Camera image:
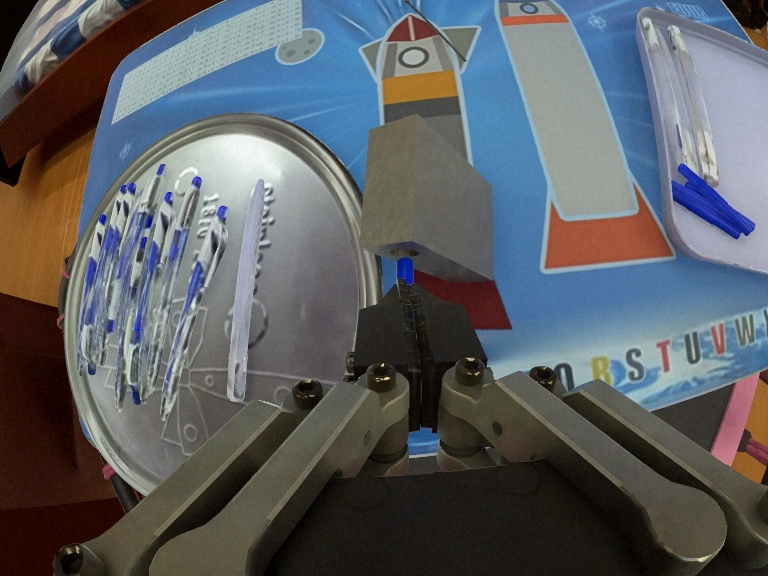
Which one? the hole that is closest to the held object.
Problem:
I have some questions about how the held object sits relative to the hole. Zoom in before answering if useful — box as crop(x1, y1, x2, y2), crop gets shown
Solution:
crop(360, 210, 460, 310)
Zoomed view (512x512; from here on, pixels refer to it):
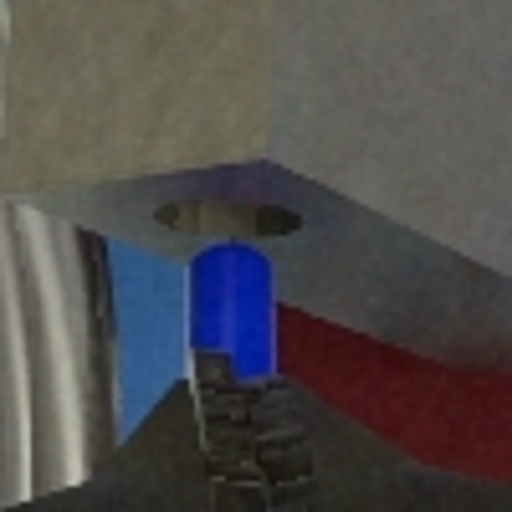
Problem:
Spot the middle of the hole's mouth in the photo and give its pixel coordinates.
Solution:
[228, 219]
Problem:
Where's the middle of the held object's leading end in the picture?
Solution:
[229, 252]
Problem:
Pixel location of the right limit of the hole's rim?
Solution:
[305, 223]
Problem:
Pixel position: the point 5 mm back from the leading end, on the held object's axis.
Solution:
[230, 318]
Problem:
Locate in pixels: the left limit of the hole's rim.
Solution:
[151, 215]
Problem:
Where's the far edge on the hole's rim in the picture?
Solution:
[227, 238]
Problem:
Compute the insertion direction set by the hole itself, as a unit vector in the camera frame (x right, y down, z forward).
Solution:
[0.06, -0.99, 0.16]
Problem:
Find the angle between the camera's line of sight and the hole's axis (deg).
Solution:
75.4 deg
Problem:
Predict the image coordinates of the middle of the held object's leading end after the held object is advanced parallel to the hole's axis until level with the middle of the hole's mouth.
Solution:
[230, 227]
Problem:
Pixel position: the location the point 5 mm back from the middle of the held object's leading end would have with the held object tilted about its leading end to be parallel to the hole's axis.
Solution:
[225, 321]
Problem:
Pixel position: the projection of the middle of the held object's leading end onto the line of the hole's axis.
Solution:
[227, 244]
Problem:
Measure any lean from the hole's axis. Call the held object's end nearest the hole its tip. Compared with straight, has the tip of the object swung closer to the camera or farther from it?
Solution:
farther
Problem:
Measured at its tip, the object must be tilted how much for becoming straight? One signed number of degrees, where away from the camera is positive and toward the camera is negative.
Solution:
-9.9°
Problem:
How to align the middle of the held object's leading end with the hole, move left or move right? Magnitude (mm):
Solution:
left, 0.2 mm
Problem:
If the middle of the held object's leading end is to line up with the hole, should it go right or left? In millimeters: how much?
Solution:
left, 0.2 mm
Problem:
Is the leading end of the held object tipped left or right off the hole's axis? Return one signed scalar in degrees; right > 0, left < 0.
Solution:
-3.5
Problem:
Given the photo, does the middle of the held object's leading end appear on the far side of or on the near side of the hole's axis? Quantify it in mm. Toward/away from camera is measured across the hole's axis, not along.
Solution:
far side, 2.2 mm
